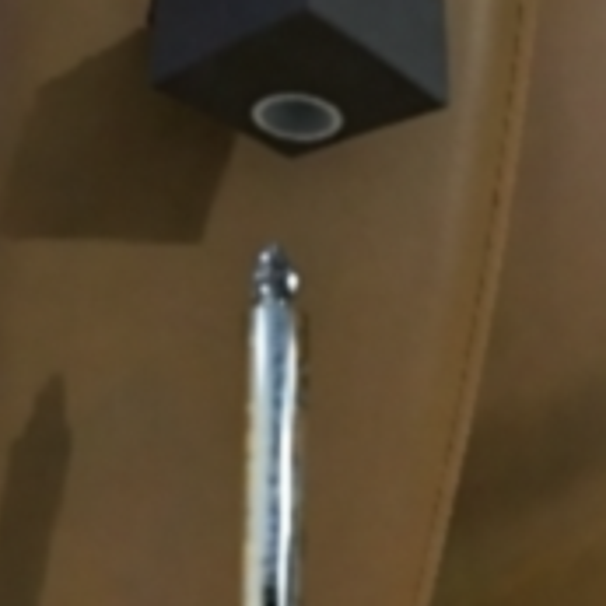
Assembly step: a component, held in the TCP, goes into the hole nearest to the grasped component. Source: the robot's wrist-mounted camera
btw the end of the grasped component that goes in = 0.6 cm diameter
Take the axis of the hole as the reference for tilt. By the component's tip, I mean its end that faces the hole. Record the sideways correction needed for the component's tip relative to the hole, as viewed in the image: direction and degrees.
Right, 3°
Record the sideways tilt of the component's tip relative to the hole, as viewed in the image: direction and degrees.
Left, 3°
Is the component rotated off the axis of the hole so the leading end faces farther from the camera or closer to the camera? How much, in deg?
4 degrees closer
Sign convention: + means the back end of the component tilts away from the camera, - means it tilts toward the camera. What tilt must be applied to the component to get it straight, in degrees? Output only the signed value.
-4
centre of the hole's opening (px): (297, 117)
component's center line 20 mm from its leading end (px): (274, 373)
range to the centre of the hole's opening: 17.0 cm
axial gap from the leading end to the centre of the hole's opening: 24 mm
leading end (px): (273, 242)
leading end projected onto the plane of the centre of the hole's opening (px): (278, 105)
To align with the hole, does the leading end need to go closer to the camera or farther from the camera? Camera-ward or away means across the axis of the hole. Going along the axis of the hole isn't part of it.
farther
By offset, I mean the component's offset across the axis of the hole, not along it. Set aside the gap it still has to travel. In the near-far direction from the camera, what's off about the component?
It's too near the camera.
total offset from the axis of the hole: 4 mm
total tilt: 5 degrees
